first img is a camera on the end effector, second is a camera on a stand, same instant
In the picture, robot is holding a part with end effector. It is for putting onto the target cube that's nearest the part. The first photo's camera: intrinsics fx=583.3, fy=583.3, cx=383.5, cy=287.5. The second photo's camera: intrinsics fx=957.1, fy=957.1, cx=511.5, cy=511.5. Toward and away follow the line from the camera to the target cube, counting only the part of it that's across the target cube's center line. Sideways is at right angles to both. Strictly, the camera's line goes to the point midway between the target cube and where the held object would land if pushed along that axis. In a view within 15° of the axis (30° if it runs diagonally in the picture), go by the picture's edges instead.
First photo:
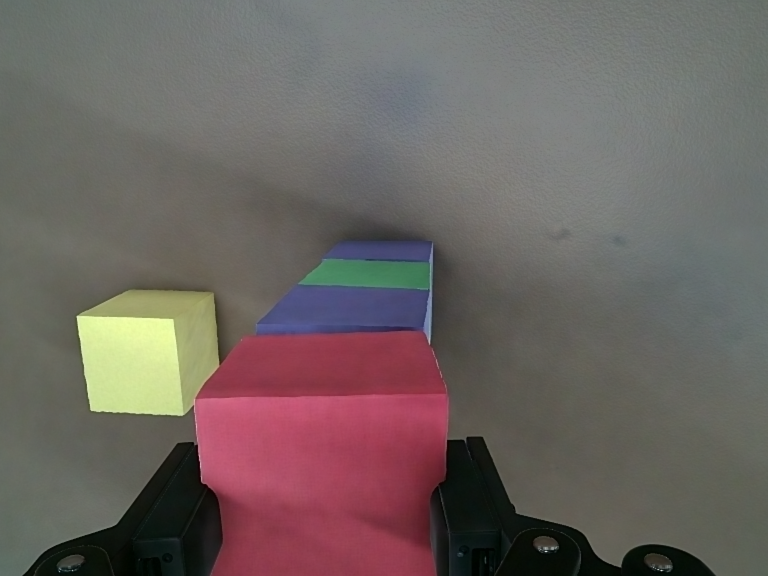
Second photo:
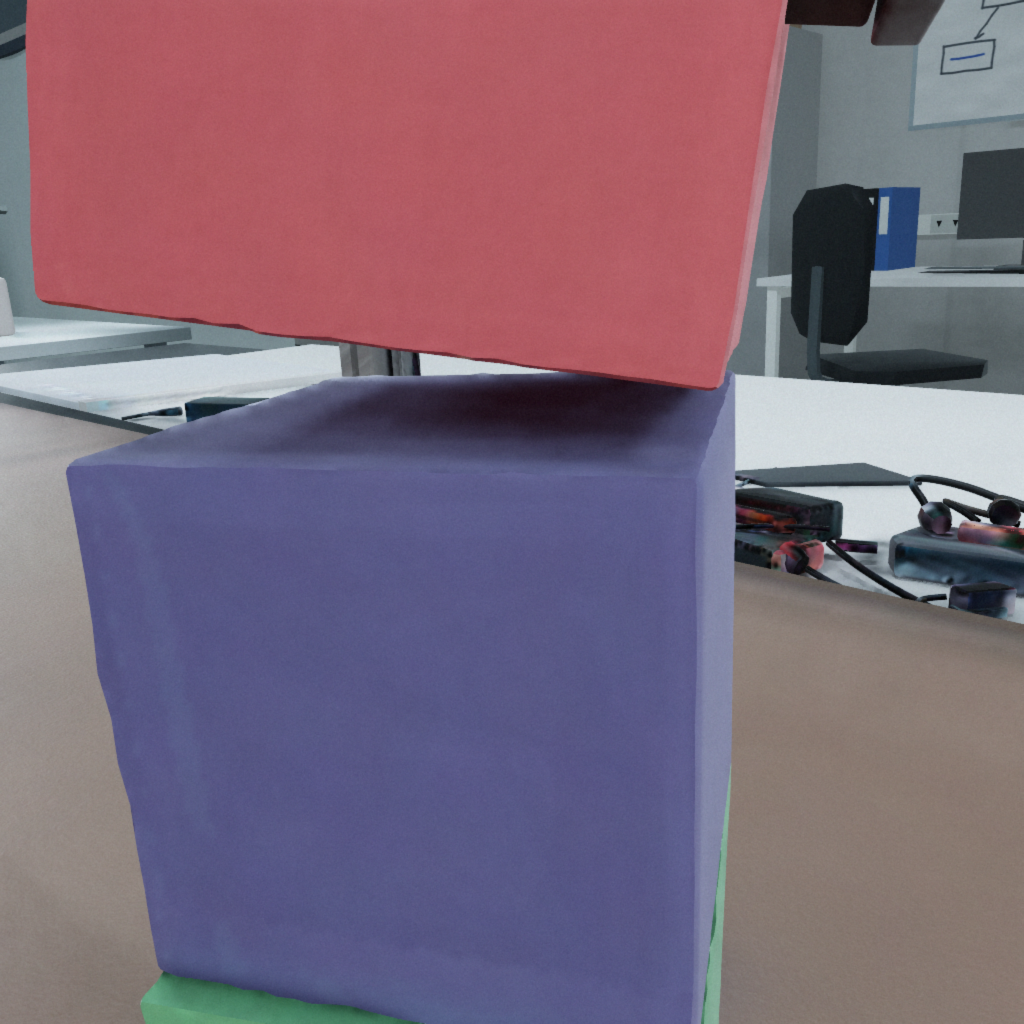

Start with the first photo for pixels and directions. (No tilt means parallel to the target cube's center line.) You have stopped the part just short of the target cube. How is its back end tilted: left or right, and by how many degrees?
Right, 6°
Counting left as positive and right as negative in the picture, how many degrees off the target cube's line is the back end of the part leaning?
-6°
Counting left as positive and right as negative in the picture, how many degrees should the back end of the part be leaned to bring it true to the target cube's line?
6°
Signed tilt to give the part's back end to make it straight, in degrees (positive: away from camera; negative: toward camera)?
+6°
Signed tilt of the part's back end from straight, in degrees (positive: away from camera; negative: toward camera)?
-6°
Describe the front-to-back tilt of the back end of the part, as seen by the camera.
Leaning toward the camera
